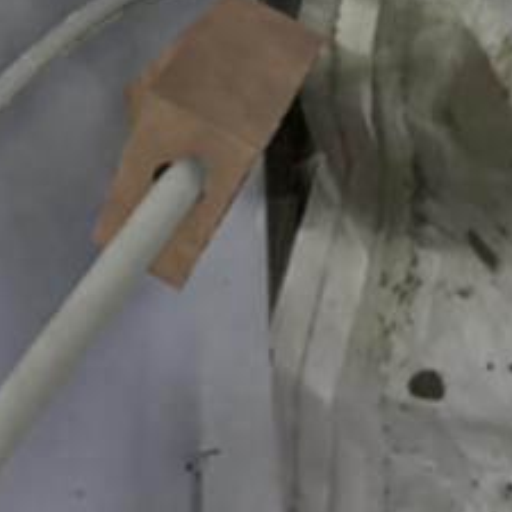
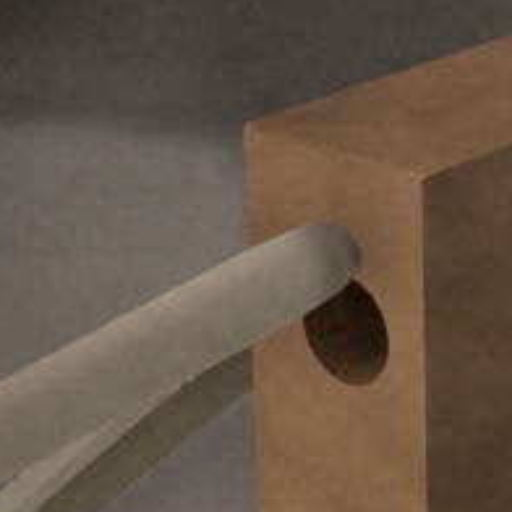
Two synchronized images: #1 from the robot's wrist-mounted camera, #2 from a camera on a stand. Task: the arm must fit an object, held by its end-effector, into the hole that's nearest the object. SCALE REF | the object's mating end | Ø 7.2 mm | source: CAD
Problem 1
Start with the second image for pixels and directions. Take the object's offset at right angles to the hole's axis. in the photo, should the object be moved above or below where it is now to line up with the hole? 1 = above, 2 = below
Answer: 2
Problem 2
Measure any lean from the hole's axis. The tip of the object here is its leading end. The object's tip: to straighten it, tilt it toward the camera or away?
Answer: Away, by 7°.
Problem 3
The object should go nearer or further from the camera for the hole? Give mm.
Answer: Further, 6 mm.
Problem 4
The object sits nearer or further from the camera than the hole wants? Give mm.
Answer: Nearer, 6 mm.
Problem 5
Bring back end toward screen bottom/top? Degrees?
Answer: Toward screen top, 6°
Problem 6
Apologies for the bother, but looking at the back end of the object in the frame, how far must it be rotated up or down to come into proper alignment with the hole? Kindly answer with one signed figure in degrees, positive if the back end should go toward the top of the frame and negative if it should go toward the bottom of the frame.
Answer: +6°
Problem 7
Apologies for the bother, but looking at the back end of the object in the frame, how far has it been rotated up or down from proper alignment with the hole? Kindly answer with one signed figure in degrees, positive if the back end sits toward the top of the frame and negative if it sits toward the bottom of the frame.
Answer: -6°
